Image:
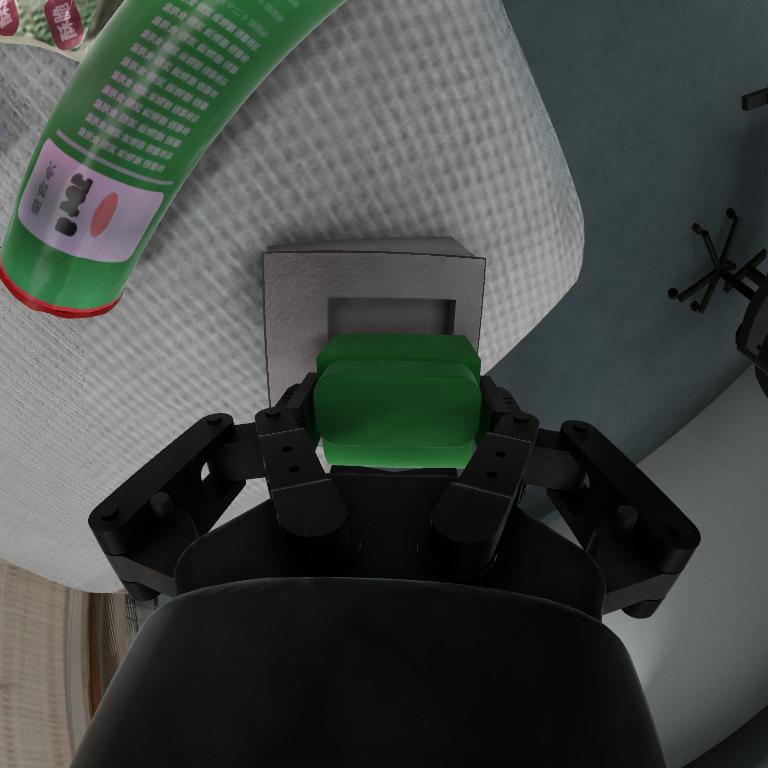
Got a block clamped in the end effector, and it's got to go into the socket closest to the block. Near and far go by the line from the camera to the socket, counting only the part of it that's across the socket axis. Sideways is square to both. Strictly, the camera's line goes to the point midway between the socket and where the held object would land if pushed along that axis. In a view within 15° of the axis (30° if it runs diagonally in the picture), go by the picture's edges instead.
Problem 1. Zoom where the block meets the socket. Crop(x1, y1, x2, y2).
crop(230, 190, 550, 510)
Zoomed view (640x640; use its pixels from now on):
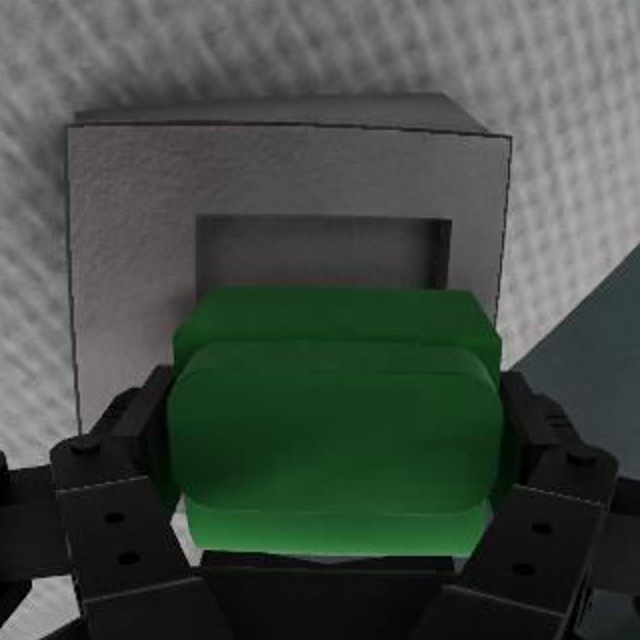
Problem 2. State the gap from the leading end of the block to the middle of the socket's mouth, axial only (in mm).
11.7 mm
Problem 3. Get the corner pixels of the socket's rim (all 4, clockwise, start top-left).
(195, 213), (452, 219), (432, 442), (198, 447)
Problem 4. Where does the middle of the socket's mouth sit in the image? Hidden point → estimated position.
(322, 335)
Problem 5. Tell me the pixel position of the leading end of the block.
(339, 406)
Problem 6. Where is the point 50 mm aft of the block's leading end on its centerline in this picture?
(333, 510)
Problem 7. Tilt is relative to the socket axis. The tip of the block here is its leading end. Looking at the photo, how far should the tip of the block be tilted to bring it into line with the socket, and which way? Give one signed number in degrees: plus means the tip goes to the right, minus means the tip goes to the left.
-9.5°
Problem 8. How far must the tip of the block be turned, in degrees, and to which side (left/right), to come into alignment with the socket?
9.5 degrees, left
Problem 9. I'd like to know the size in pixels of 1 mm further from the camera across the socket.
3.8
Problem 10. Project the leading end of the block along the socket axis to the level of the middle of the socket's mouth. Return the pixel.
(332, 389)
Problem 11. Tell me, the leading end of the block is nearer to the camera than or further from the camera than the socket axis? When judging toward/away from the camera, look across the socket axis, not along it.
Further
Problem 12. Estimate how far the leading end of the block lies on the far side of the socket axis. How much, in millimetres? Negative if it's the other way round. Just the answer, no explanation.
+14.2
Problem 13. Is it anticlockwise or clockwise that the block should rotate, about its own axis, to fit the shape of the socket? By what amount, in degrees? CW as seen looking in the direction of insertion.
Clockwise, 2.2 degrees
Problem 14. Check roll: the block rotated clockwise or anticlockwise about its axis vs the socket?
Anticlockwise
